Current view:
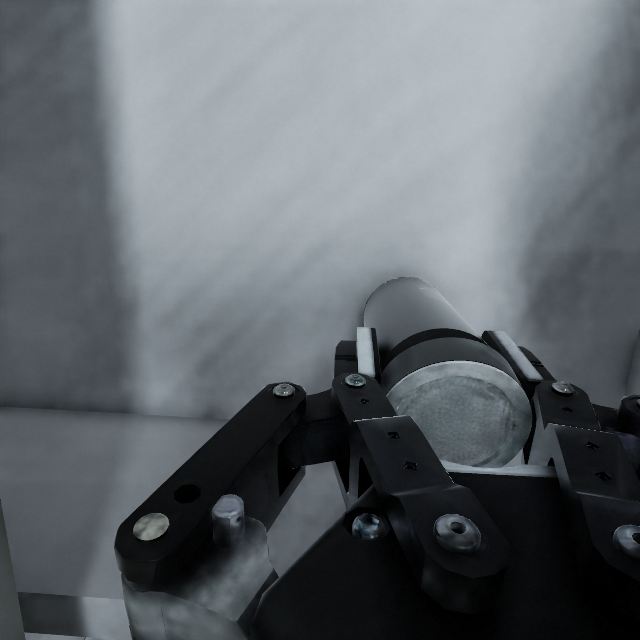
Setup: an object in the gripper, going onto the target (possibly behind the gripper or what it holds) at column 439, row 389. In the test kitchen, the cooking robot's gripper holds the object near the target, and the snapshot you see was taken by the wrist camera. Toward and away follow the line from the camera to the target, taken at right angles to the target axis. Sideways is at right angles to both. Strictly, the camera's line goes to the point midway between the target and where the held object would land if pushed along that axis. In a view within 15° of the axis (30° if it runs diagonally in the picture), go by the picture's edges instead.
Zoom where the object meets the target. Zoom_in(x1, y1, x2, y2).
zoom_in(270, 180, 560, 470)
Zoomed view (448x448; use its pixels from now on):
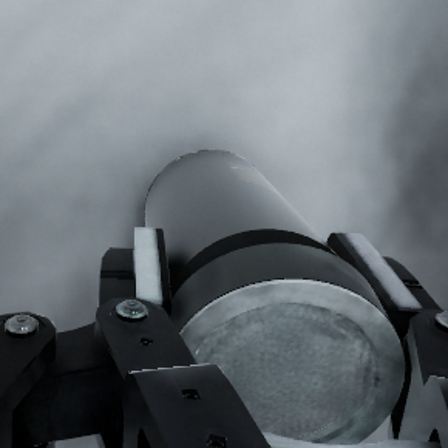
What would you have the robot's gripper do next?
Swing the object's back end 6 degrees right and 10 degrees towards the camera, pivoting on its leading end. Move the object 2.1 mm away from the camera. Then guide it straight on.
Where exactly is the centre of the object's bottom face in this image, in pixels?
(269, 337)
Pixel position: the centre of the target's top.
(261, 324)
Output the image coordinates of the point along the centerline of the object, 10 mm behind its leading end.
(278, 371)
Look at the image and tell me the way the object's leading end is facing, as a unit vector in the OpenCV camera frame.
[0.07, -0.44, 0.89]
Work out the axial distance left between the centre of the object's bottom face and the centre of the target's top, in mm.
10.8 mm
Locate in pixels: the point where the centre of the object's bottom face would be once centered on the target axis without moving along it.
(272, 347)
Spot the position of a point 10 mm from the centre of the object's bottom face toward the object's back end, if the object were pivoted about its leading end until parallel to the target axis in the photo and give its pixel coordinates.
(280, 362)
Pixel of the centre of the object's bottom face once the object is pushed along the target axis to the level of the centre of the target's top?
(258, 314)
